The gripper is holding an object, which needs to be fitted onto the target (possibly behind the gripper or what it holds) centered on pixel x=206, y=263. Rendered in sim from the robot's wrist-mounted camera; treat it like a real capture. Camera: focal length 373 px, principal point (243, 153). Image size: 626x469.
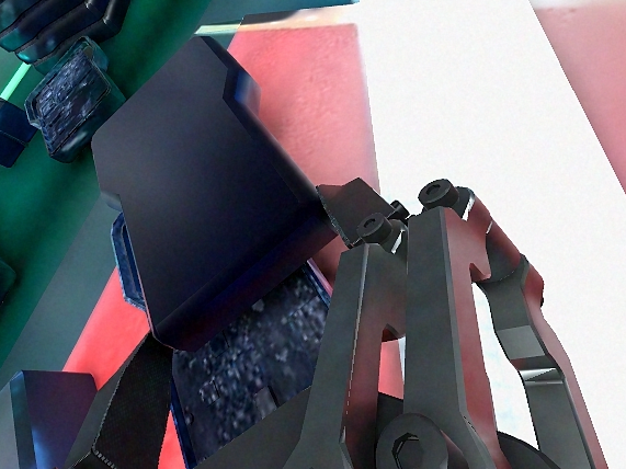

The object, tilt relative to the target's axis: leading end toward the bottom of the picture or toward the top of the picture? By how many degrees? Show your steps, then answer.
Leading end at (203, 174)
20 mm back along its center line: (177, 156)
If it were straight, that would be at (177, 156)
The difference has a component of 0.3 px toward the top of the picture
At about 2.12 px/mm, that's 0.3 / 2.12 = 0.1 mm
Its tail end leans asin(0.1 / 20) = 0° that way
So: 0°
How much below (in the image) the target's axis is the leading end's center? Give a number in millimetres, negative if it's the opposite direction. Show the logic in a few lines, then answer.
Leading end at (203, 174), target at (206, 263)
Gap along the axis ≈ 12.7 mm
Pushed straight on, it lands at (218, 184)
Its miss has a component of 75.6 px toward the top of the picture
Scale that way ≈ 2.01 px/mm
Offset = 75.6 / 2.01 = 37.6 mm
So: -37.6
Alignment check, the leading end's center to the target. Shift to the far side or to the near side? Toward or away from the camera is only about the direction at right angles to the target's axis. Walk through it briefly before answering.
Leading end at (203, 174), target at (206, 263)
Gap along the axis ≈ 12.7 mm
Pushed straight on, it lands at (218, 184)
Its miss has a component of 27.2 px to the far side
Scale that way ≈ 1.46 px/mm
Offset = 27.2 / 1.46 = 18.6 mm
So: Near side
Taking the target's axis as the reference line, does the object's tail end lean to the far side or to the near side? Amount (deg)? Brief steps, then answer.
If it were straight, the object would be seen about 47° from end-on
It's seen about 48° from end-on
Its tail end leans 48 - 47 = 1° to the far side, so its leading end points to the near side
So: Far side, 1°
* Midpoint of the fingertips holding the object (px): (242, 253)
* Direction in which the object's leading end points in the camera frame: [0.54, 0.46, 0.70]
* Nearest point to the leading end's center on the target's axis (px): (189, 257)
